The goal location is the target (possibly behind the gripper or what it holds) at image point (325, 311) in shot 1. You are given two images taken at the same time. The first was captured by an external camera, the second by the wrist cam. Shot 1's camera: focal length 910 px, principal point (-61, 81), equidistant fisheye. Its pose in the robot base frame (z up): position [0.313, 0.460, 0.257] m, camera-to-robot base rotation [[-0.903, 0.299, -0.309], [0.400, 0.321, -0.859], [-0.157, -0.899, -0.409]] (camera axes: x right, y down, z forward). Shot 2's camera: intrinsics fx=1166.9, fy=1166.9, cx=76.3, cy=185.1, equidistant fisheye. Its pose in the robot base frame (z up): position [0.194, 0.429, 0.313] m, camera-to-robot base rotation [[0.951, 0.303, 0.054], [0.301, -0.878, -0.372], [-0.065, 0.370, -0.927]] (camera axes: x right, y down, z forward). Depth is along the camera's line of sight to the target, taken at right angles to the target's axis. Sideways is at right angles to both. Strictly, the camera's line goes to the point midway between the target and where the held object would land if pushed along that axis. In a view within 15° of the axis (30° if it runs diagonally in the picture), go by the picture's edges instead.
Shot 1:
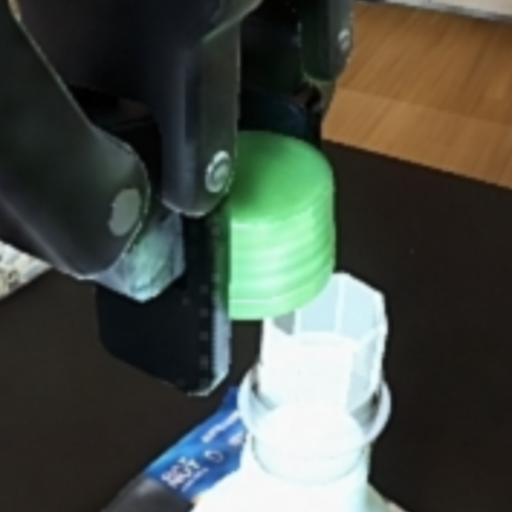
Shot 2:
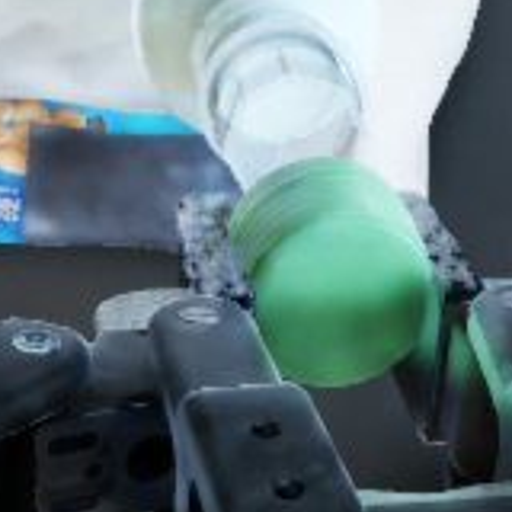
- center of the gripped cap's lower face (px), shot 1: (252, 264)
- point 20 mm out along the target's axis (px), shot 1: (334, 204)
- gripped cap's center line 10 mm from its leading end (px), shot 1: (250, 212)
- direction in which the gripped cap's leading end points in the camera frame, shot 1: [0.22, 0.88, 0.41]
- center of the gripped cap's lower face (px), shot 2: (317, 243)
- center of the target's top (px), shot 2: (297, 144)
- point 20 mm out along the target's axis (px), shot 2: (315, 200)
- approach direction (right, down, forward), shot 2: [0.07, -0.37, 0.93]
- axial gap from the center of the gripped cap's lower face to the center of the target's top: 6 mm
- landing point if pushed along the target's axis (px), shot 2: (311, 225)
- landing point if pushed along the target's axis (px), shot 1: (251, 295)
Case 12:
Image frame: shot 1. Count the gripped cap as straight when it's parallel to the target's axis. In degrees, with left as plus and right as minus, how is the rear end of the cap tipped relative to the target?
+3.0°
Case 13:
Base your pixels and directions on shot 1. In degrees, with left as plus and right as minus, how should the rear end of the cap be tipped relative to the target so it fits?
-3.0°
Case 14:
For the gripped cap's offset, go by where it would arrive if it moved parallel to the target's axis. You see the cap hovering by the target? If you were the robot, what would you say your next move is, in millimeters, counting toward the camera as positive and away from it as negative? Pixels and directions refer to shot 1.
+3 mm
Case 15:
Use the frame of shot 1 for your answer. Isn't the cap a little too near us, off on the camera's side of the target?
No
